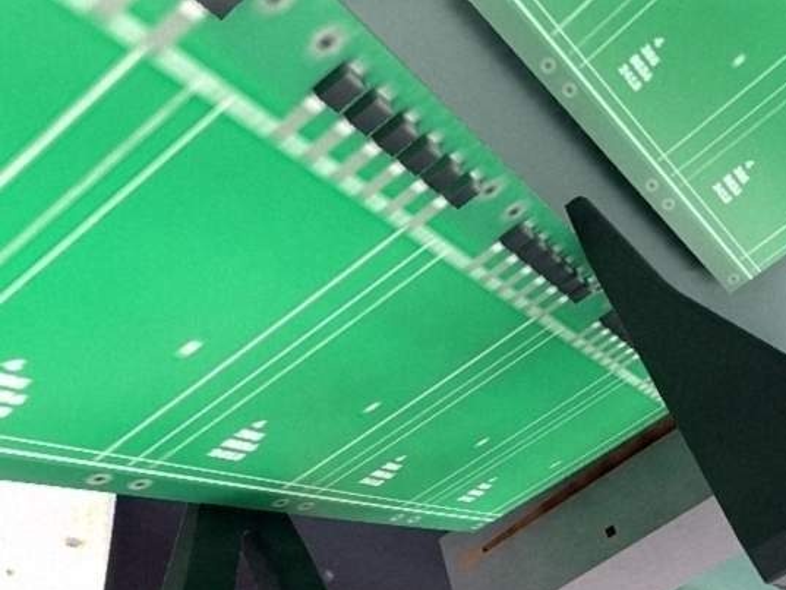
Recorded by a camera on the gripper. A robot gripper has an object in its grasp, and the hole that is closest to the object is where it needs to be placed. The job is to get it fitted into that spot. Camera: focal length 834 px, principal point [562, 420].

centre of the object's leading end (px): [591, 457]
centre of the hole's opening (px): [589, 477]
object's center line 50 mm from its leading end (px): [506, 426]
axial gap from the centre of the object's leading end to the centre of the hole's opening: 6 mm
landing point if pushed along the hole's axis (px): [602, 463]
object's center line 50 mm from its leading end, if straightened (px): [469, 399]
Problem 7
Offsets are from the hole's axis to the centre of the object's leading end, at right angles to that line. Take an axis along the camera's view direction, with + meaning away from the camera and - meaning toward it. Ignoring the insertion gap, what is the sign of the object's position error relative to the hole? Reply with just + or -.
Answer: -
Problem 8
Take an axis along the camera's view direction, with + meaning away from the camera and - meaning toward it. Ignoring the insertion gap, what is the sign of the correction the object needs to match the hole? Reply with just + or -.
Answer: +
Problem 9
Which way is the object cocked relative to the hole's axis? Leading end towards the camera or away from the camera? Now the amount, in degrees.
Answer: away, 14 degrees
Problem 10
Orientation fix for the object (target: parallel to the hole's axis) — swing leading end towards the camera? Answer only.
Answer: yes
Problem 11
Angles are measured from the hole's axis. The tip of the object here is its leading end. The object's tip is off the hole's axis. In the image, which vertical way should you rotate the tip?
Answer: Down
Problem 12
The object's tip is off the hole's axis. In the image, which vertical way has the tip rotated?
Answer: Up
